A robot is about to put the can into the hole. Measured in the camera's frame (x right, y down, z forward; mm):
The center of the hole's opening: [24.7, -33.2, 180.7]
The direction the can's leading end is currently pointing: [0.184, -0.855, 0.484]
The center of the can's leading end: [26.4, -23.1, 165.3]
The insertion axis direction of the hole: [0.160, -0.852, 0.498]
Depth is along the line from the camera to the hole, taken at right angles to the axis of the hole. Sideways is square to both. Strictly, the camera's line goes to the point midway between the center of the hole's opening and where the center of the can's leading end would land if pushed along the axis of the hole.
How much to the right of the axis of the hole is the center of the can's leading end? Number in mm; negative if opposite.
4.7
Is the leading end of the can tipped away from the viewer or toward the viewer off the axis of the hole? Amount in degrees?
toward, 1°
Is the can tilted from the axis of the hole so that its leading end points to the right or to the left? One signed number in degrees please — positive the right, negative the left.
1
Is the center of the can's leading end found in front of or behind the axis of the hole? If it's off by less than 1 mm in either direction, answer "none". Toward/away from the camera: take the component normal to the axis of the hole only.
in front
